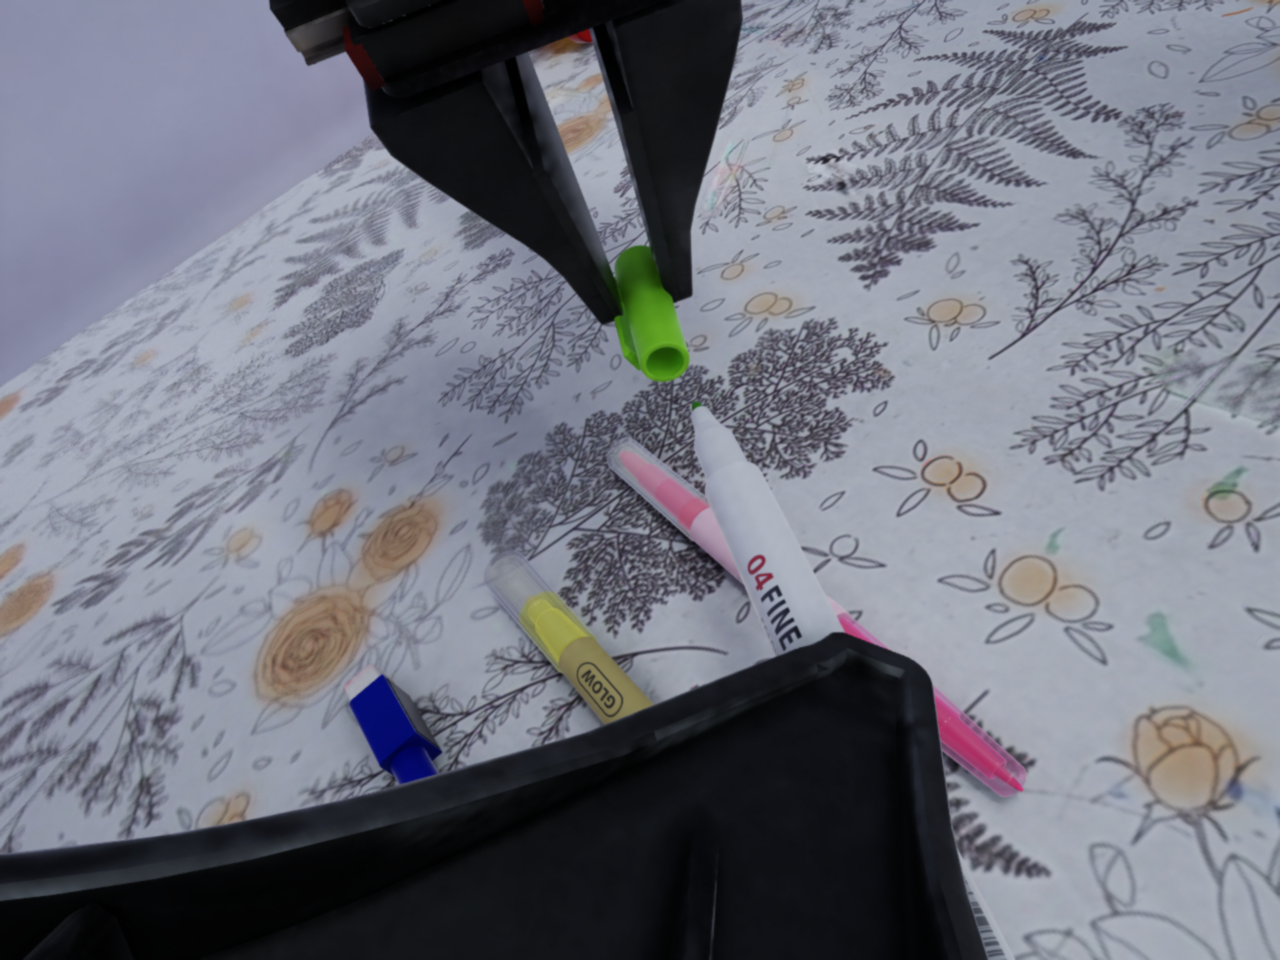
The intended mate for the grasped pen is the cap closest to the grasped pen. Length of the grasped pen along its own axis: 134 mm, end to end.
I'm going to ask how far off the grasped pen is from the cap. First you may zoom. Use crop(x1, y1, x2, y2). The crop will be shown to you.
crop(590, 240, 890, 540)
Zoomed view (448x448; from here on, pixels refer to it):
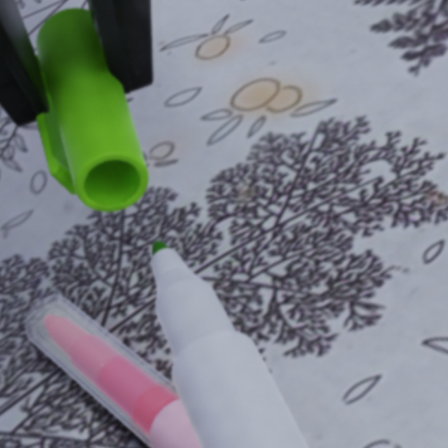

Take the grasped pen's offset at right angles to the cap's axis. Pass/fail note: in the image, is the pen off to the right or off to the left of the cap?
Off to the right

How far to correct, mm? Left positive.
4 mm

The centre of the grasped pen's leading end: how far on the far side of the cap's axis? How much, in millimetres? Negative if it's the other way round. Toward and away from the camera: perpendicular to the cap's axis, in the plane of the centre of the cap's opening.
-9

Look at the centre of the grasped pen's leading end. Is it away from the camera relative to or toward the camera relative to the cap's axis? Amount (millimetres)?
Toward, 9 mm

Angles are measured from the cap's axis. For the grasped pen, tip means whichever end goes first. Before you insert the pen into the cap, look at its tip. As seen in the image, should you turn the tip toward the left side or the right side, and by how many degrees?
The right side, 6 degrees

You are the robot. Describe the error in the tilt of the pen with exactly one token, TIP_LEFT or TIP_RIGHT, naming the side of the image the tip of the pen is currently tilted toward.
TIP_LEFT

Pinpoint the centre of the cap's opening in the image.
(112, 183)

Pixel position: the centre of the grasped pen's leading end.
(156, 242)

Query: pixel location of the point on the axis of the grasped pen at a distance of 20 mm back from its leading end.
(204, 343)

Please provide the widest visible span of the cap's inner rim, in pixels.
57 px

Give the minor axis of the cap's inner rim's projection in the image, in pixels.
44 px

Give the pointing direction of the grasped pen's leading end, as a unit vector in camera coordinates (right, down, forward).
[-0.23, -0.66, 0.72]

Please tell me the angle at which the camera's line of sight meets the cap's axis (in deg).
38 degrees

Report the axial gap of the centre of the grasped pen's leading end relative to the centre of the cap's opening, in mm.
26 mm

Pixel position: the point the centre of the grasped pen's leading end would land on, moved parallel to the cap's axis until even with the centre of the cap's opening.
(121, 126)

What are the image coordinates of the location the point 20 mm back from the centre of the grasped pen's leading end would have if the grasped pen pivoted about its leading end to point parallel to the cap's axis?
(188, 350)
